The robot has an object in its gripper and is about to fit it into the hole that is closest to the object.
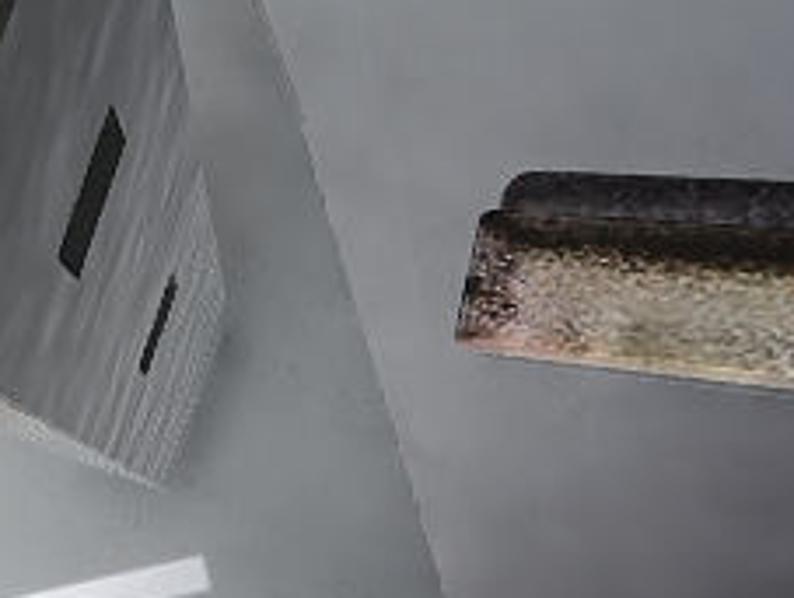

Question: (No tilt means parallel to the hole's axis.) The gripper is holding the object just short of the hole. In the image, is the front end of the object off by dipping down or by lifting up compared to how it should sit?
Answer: down
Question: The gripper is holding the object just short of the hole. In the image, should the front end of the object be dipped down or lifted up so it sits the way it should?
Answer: up
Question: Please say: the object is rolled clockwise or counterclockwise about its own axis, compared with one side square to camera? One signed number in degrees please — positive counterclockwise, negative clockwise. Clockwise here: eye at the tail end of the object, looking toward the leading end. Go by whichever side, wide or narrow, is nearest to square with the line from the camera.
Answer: -15
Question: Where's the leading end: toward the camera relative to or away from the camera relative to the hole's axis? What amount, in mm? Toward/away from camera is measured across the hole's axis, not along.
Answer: Toward, 1.6 mm
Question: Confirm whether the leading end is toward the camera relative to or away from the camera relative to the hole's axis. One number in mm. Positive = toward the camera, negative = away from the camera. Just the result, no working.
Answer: 1.6
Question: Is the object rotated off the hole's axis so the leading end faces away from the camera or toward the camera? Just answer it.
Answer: Away
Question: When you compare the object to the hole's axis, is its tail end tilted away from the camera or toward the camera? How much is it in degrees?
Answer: Toward, 7°
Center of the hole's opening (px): (93, 196)
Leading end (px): (469, 270)
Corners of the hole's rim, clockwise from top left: (111, 99), (126, 141), (76, 284), (56, 257)
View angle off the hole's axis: 75°
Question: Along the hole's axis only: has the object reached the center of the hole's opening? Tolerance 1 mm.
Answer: No
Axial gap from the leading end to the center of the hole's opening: 31.8 mm
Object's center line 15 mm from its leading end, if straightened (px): (683, 320)
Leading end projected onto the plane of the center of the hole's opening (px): (92, 180)
